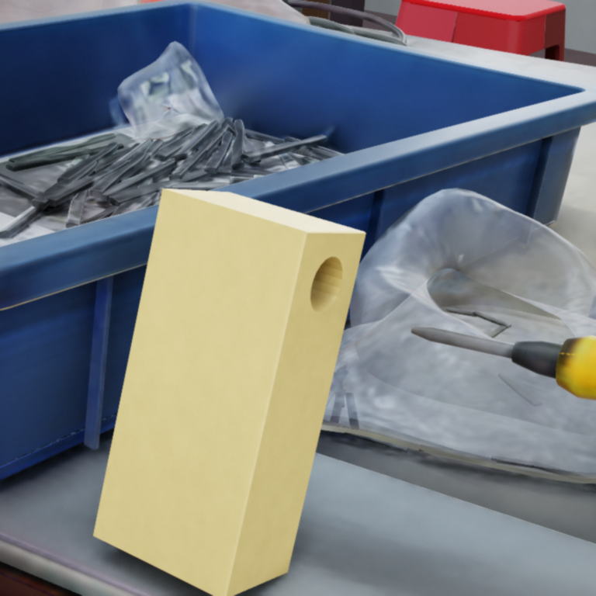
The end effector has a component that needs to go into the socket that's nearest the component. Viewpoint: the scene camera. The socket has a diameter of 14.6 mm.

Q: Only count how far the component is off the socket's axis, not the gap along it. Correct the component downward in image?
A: No
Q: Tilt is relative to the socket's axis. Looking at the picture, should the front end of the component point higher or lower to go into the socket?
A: higher
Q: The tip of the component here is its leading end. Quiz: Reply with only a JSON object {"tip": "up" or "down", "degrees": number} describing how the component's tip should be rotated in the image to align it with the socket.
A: {"tip": "up", "degrees": 6}
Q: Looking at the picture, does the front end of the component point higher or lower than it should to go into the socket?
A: lower
